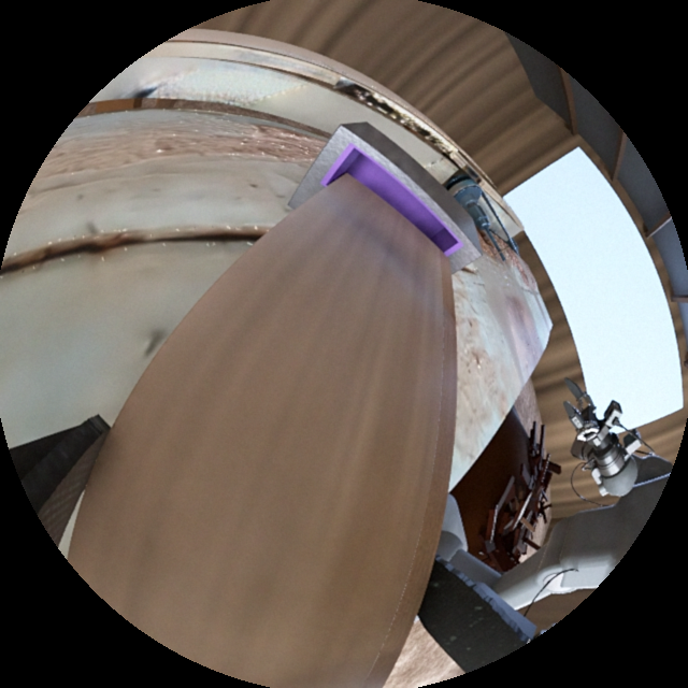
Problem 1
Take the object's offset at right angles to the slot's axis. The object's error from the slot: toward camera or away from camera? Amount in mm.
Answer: Away from camera, 14.1 mm.
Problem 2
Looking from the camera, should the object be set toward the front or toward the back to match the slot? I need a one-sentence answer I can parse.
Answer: It should be set toward the front.
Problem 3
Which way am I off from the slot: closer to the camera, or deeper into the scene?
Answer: Deeper into the scene.
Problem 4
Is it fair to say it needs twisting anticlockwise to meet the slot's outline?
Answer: No
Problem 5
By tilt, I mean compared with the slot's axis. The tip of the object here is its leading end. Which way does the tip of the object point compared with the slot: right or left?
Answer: Left
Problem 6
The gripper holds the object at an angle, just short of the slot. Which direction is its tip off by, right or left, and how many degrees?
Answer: Left, 2 degrees
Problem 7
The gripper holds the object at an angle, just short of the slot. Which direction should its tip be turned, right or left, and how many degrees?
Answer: Right, 2 degrees
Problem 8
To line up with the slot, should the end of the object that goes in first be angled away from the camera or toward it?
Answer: toward
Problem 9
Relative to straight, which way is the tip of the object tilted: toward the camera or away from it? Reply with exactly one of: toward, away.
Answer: away
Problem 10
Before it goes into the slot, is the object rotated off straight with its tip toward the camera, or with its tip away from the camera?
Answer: It's rotated with its tip away from the camera.
